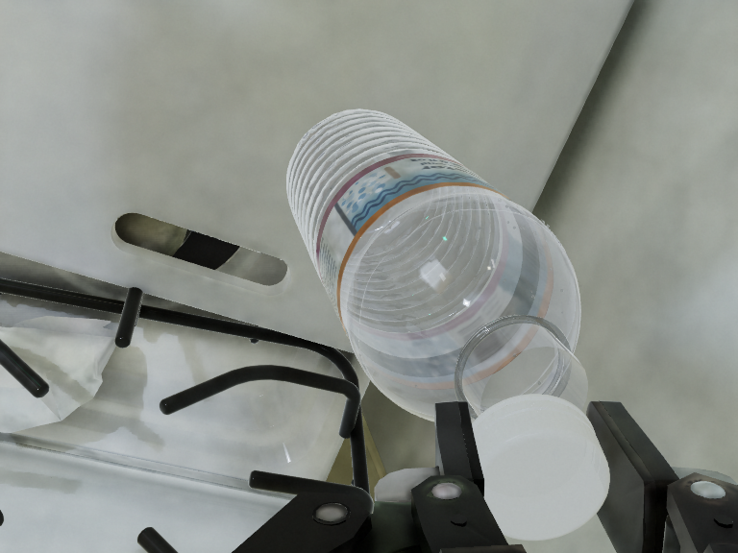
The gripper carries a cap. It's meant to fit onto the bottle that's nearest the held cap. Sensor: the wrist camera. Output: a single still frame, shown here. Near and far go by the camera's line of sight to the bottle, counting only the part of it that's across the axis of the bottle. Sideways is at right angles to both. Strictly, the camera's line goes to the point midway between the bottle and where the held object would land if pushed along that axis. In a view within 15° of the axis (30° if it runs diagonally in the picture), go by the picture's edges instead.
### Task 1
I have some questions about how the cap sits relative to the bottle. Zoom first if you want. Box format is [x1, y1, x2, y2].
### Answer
[360, 243, 670, 553]
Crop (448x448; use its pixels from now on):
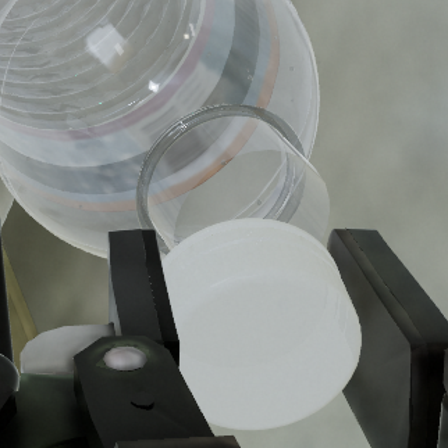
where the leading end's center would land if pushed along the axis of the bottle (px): (203, 245)
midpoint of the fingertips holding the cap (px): (236, 290)
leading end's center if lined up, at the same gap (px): (267, 240)
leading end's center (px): (242, 300)
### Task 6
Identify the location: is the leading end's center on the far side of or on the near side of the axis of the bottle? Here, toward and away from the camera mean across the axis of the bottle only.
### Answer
far side
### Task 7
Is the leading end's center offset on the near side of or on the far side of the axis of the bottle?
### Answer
far side
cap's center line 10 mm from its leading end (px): (258, 345)
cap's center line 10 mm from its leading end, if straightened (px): (272, 341)
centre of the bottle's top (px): (225, 188)
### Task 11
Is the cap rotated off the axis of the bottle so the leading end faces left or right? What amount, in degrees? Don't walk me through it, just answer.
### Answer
right, 10.6°
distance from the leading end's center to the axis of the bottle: 10.3 mm
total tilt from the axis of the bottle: 11.6°
